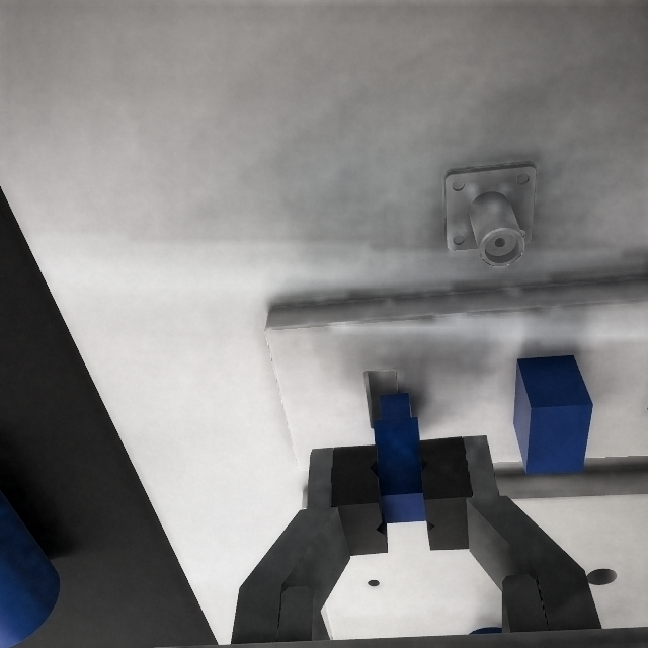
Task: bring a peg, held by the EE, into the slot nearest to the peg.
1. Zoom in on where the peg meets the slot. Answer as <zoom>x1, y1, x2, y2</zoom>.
<zoom>300, 310, 520, 530</zoom>
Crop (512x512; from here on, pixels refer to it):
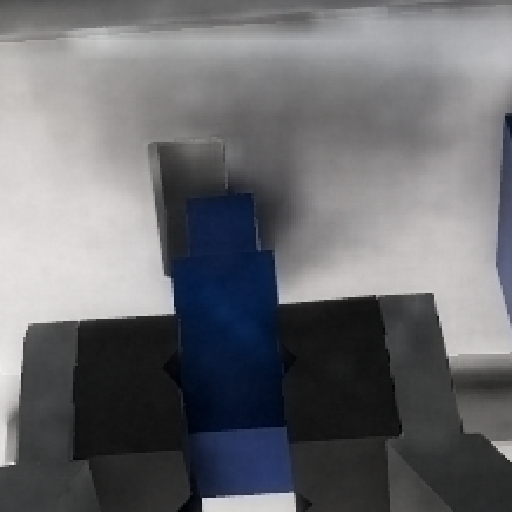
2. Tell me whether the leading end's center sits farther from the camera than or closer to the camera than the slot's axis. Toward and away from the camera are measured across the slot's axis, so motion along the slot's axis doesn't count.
Farther
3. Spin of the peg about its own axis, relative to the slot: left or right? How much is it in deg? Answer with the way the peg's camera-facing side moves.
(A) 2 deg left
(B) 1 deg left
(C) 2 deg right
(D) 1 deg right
A
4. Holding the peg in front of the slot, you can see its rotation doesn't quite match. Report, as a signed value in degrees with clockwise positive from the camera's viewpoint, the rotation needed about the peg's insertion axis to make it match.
+2 degrees
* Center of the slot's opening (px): (192, 211)
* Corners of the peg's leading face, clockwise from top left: (186, 199), (252, 192), (268, 316), (206, 321)
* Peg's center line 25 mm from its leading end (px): (241, 462)
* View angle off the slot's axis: 44 deg
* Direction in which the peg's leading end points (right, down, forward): [0.04, -0.61, 0.79]
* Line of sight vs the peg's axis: 47 deg
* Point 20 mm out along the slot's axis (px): (197, 362)
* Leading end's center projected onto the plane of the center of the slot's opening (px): (227, 241)
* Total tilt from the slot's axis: 1 deg
